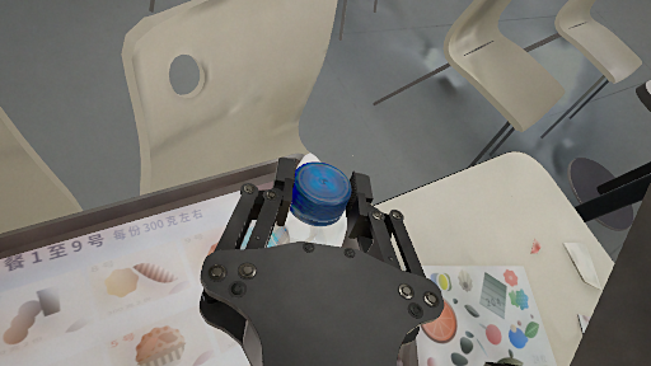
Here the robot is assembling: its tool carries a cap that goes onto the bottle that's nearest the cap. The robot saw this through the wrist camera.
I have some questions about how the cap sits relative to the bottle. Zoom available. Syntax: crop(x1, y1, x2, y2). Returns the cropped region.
crop(260, 150, 390, 280)
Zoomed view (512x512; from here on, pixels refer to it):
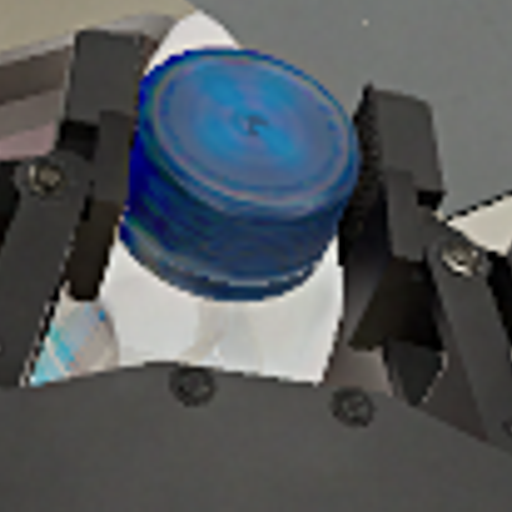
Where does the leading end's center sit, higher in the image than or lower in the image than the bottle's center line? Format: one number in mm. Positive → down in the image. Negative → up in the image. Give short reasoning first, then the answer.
Leading end at [216, 212], bottle at [155, 283]
Gap along the axis ≈ 27.1 mm
Pushed straight on, it lands at [159, 284]
Its miss has a component of 0.3 px down in the image
Scale that way ≈ 6.2 px/mm
Offset = 0.3 / 6.2 = 0.0 mm
Answer: 0.0
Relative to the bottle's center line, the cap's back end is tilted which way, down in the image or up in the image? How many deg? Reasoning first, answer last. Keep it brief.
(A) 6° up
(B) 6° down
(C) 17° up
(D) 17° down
Leading end at [216, 212]
10 mm back along its center line: [236, 161]
If it were straight, that would be at [241, 180]
The difference has a component of 20.1 px up in the image
At about 6.91 px/mm, that's 20.1 / 6.91 = 2.9 mm
Its back end leans asin(2.9 / 10) = 17° that way, so its leading end points down in the image
Answer: C
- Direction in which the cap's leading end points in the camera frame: [-0.28, 0.69, 0.67]
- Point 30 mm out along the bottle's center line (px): [219, 202]
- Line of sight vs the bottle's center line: 27°
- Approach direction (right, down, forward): [-0.34, 0.45, 0.82]
